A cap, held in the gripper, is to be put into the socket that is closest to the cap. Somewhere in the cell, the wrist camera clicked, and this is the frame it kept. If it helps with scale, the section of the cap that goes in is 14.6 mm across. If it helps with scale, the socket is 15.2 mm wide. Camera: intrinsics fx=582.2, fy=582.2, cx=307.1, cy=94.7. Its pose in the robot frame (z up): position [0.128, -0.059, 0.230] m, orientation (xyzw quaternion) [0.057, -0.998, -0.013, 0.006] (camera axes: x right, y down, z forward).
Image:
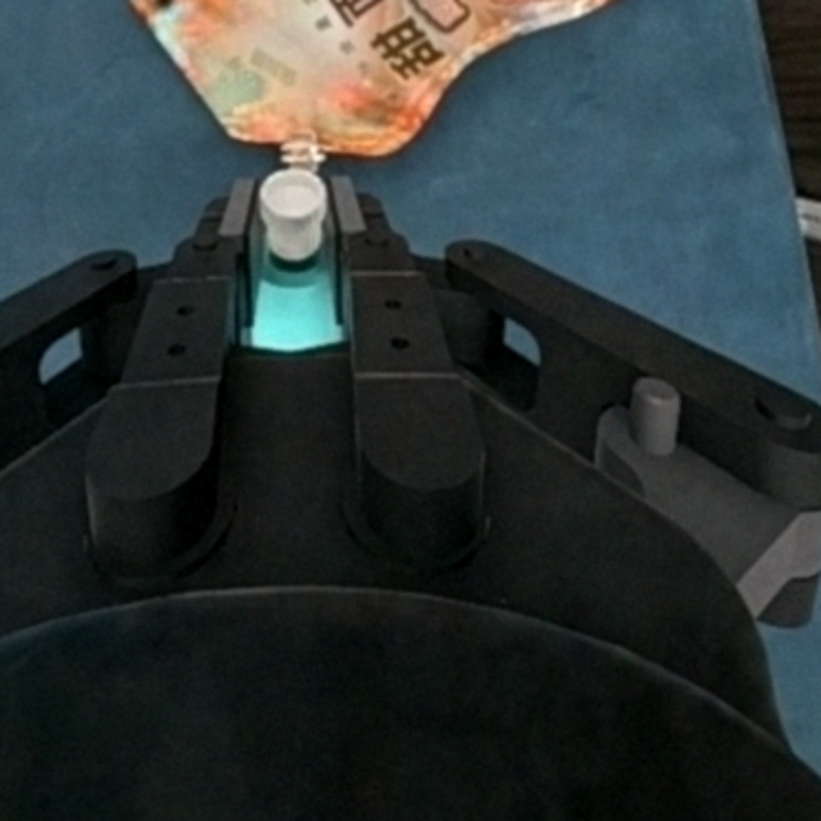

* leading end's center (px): (294, 238)
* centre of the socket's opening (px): (294, 254)
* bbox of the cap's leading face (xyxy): [268, 218, 320, 260]
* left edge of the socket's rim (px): (268, 255)
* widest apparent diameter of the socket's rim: 53 px
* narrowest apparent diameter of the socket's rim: 36 px
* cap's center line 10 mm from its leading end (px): (293, 215)
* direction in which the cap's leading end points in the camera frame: [0.01, 0.78, 0.62]
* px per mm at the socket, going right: 3.4
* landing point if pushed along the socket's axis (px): (295, 262)
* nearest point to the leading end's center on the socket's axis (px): (294, 231)
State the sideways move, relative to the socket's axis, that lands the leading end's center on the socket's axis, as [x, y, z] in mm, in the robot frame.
[0.2, -1.2, -2.9]
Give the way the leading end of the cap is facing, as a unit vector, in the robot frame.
[-0.11, 0.79, -0.60]
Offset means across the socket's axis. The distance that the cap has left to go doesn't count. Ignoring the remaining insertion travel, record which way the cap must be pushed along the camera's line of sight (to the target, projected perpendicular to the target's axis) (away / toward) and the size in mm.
Away, 3 mm
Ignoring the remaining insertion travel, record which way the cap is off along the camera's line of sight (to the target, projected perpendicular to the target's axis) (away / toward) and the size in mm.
Toward, 3 mm
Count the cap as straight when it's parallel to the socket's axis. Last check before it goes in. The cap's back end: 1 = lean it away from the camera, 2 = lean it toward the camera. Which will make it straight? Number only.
1
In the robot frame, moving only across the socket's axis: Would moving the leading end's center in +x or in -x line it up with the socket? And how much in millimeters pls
0 mm
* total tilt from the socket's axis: 13°
